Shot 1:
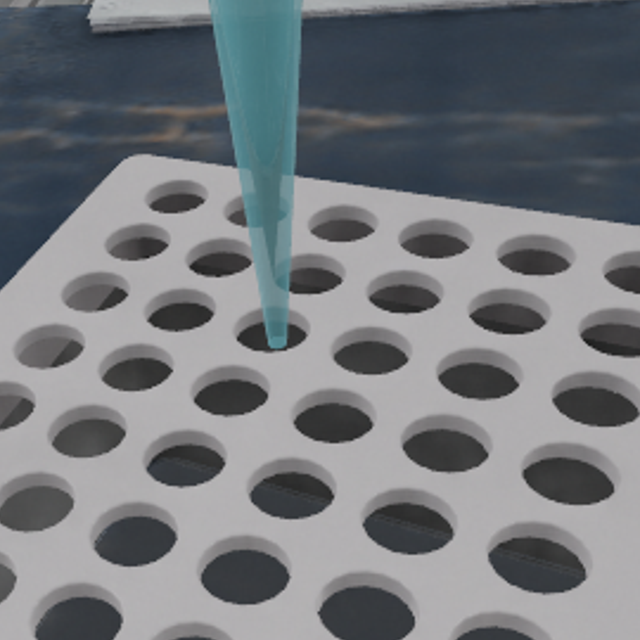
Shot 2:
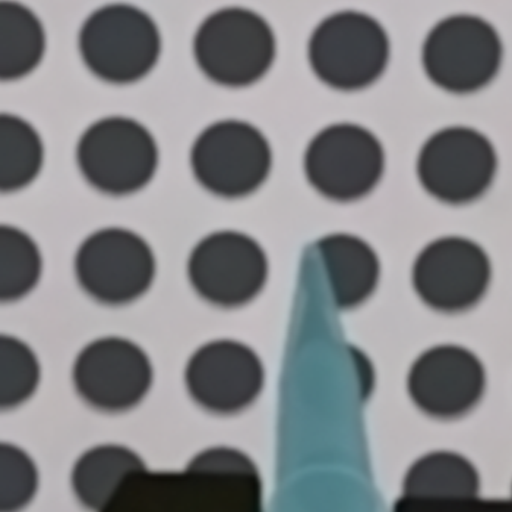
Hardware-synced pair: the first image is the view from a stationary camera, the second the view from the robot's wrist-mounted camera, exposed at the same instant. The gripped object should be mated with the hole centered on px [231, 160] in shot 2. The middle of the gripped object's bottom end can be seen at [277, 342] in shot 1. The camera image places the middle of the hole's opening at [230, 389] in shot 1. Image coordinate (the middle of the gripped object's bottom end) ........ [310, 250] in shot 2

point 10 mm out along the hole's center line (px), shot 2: [231, 184]
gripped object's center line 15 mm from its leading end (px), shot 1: [268, 197]
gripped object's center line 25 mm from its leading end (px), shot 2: [316, 356]
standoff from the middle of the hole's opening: 12 mm
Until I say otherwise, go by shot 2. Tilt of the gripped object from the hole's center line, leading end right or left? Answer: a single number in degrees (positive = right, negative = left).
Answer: 1
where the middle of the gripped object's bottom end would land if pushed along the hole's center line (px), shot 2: [305, 218]
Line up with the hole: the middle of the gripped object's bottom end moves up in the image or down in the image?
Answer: up
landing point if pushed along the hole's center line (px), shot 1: [277, 440]
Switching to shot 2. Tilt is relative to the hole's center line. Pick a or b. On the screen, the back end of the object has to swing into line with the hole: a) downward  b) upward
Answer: b
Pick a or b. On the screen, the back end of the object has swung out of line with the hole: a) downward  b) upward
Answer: a
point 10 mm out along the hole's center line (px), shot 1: [227, 307]
